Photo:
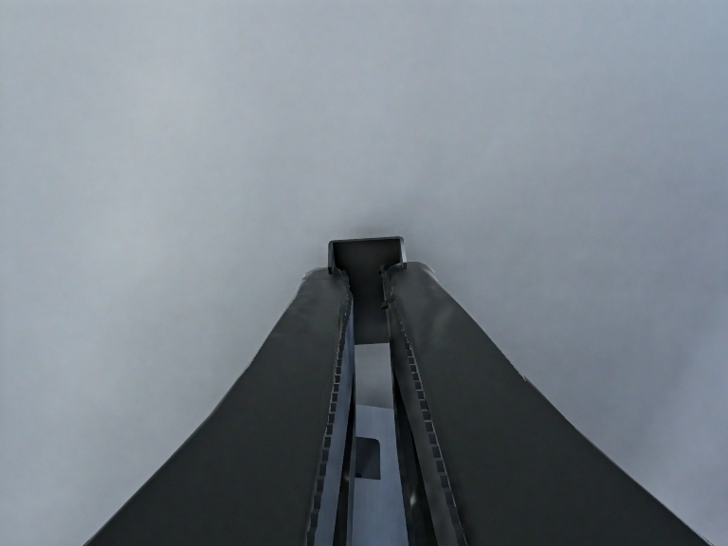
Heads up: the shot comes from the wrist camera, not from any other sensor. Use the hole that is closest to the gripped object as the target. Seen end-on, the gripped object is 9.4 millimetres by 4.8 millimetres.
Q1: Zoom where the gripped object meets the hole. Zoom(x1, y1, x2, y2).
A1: zoom(150, 176, 520, 546)
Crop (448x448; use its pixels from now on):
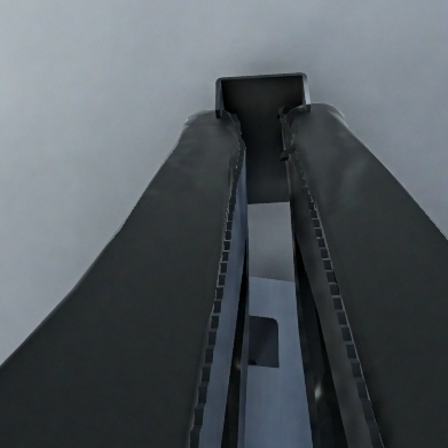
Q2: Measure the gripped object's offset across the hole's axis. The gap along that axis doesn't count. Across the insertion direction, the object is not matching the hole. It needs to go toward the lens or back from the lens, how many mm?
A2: Toward the lens, 9 mm.
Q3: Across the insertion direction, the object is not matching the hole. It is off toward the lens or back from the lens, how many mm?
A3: Back from the lens, 9 mm.
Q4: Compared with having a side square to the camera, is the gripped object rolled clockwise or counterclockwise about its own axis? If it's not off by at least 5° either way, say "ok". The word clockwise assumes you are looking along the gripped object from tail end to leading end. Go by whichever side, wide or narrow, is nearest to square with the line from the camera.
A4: ok
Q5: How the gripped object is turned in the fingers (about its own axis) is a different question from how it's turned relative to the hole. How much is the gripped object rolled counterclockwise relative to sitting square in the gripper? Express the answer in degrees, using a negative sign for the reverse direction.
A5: 0
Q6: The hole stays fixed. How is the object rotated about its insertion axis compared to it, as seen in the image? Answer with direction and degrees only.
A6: counterclockwise 2 degrees
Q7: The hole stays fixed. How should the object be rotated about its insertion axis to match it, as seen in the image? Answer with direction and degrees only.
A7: clockwise 2 degrees
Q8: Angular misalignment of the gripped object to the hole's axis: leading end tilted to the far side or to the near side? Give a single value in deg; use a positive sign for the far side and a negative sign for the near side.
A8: 6
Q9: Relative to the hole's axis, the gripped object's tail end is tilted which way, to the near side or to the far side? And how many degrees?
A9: near side, 6°
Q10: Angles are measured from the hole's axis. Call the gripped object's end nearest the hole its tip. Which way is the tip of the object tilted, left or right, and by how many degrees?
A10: Right, 15 degrees
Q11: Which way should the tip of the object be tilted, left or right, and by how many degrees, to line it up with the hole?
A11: Left, 15 degrees
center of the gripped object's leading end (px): (270, 215)
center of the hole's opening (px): (236, 337)
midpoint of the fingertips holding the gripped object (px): (266, 145)
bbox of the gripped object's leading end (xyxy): [232, 198, 309, 234]
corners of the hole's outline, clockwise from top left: (194, 308), (278, 318), (279, 368), (190, 358)
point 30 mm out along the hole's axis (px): (299, 193)
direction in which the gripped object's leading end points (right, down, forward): [0.05, 0.71, 0.70]
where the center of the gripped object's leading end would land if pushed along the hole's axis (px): (246, 275)
